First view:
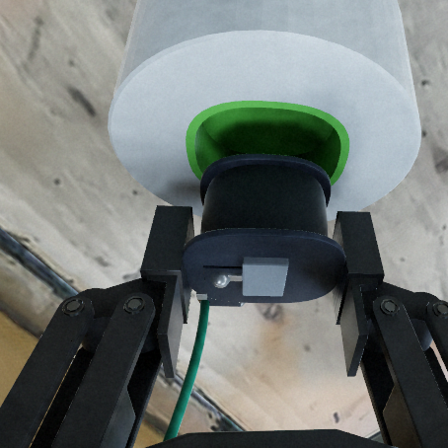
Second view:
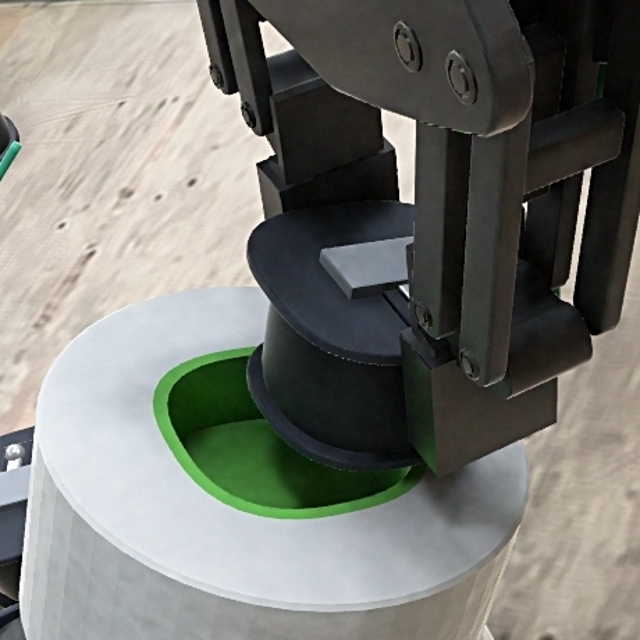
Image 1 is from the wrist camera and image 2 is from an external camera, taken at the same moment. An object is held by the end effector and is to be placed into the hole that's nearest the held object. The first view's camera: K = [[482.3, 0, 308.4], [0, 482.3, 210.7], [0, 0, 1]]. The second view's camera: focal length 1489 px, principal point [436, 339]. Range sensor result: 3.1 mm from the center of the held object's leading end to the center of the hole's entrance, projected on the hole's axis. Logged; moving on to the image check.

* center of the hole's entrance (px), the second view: [291, 425]
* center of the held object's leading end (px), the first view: [265, 193]
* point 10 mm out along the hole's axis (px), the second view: [304, 369]
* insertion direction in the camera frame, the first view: [-0.02, -0.86, 0.51]
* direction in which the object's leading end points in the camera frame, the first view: [-0.03, -0.85, 0.53]
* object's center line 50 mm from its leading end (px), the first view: [260, 412]
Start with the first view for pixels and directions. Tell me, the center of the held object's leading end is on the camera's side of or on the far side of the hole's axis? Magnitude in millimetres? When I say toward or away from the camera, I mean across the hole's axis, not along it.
far side, 10.6 mm
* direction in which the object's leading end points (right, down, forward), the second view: [-0.19, 0.80, 0.57]
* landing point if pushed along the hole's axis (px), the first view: [266, 182]
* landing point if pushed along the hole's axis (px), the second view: [357, 413]
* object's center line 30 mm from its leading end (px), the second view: [399, 218]
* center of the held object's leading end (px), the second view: [362, 396]
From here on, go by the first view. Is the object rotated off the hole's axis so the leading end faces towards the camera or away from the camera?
away
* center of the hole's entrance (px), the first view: [268, 157]
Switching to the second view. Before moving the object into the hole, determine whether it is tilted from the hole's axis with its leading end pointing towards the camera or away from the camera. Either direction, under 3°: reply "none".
none
